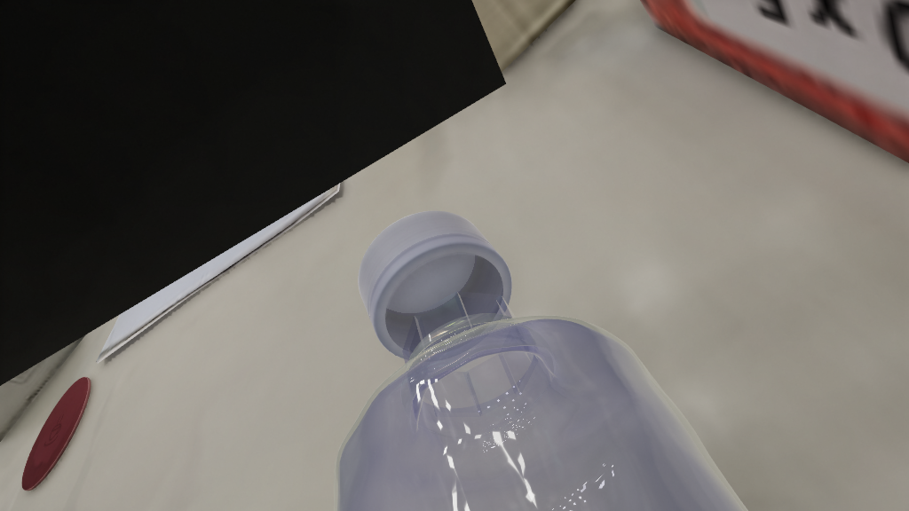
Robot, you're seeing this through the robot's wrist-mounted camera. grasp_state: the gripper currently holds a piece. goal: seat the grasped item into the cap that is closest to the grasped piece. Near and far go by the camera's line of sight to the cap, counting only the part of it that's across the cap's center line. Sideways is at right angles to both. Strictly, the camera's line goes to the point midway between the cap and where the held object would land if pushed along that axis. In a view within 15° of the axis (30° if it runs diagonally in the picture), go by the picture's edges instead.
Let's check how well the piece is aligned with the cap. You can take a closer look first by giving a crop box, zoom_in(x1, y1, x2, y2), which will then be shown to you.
zoom_in(280, 150, 590, 460)
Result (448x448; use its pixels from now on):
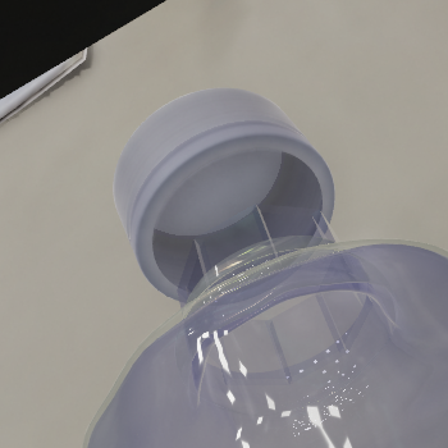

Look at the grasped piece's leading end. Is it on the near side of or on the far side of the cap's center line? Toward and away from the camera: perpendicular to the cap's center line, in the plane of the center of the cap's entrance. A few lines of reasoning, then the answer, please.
Leading end at (262, 268), cap at (240, 225)
Gap along the axis ≈ 2.9 mm
Pushed straight in, it lands at (255, 256)
Its miss has a component of 33.8 px to the far side
Scale that way ≈ 4.81 px/mm
Offset = 33.8 / 4.81 = 7.0 mm
=> far side

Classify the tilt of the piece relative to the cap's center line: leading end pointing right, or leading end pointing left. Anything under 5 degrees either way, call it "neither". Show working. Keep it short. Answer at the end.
Leading end at (262, 268)
20 mm back along its center line: (302, 380)
If it were straight, that would be at (324, 370)
The difference has a component of 23.9 px left
At about 7.98 px/mm, that's 23.9 / 7.98 = 3.0 mm
Its back end leans asin(3.0 / 20) = 9° that way, so its leading end points right
=> right

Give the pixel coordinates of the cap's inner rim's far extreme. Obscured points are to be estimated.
(271, 277)

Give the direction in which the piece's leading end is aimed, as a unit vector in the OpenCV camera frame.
[-0.24, -0.58, 0.78]

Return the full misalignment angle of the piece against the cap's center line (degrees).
9
